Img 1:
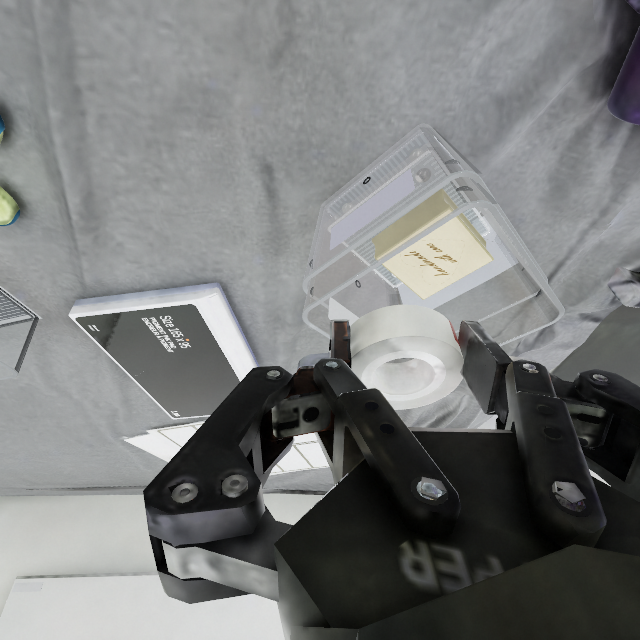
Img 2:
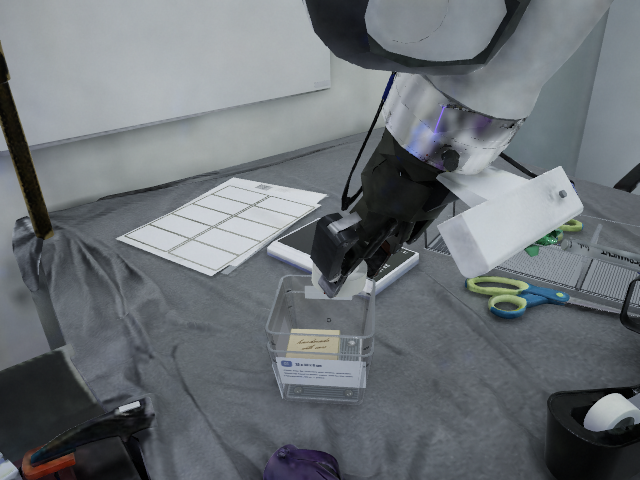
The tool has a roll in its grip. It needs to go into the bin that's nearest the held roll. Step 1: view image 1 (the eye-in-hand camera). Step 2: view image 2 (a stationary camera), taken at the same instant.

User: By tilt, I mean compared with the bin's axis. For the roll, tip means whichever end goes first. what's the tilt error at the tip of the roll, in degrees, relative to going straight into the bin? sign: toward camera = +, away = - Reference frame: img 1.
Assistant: -5.9°
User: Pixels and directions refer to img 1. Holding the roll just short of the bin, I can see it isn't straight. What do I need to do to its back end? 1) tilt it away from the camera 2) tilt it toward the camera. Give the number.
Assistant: 1
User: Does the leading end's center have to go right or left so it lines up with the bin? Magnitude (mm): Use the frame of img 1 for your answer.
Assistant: right, 20 mm
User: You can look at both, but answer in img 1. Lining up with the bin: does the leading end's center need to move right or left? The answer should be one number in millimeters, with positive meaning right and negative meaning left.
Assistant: 20
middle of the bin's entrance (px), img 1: (434, 316)
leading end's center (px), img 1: (397, 344)
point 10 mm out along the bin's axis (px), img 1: (438, 332)
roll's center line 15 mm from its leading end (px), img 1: (401, 370)
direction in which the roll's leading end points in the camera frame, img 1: [0.01, -0.71, 0.71]
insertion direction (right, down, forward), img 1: [-0.03, -0.77, 0.64]
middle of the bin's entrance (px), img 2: (323, 303)
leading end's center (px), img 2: (338, 280)
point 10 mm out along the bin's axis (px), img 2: (323, 294)
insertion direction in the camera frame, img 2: [0.03, 0.88, 0.47]
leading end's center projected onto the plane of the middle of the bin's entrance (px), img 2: (338, 294)
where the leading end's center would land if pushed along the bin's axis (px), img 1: (392, 318)
